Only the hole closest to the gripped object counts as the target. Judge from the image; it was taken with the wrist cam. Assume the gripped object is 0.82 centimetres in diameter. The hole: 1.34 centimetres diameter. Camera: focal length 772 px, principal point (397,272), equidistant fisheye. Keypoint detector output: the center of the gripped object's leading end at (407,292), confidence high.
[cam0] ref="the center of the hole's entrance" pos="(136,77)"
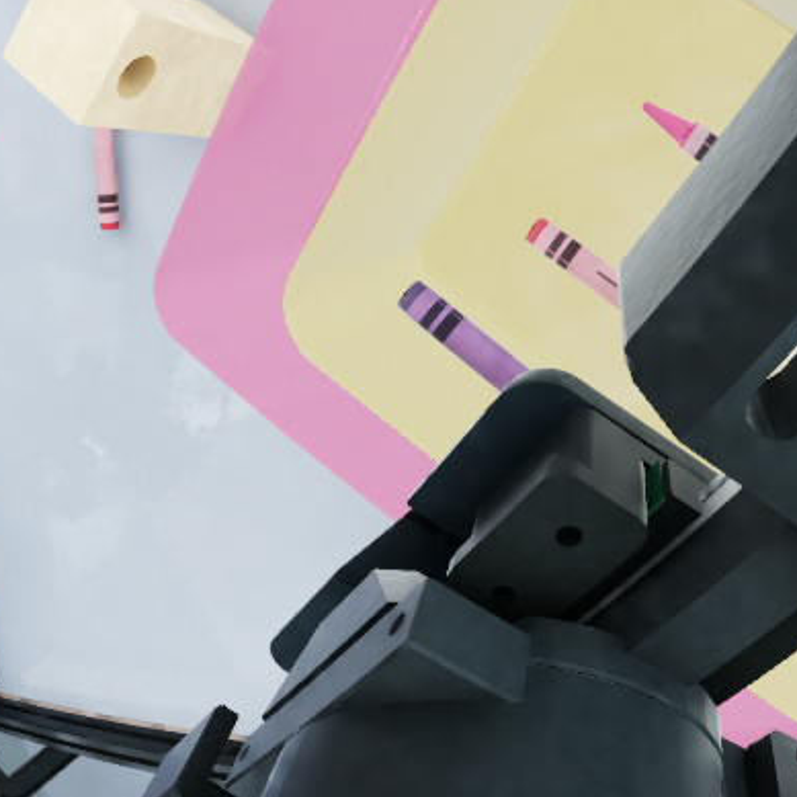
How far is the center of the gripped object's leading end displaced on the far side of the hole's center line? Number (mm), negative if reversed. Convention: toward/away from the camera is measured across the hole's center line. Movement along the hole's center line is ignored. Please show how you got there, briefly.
Leading end at (407,292), hole at (136,77)
Gap along the axis ≈ 92.6 mm
Pushed straight in, it lands at (142,82)
Its miss has a component of 7.4 px away from the camera
Scale that way ≈ 2.13 px/mm
Offset = 7.4 / 2.13 = 3.5 mm
So: 3.5
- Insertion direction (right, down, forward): [-0.77, -0.61, 0.21]
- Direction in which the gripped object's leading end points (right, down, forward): [-0.76, -0.63, 0.16]
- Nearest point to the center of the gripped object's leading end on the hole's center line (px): (404,290)
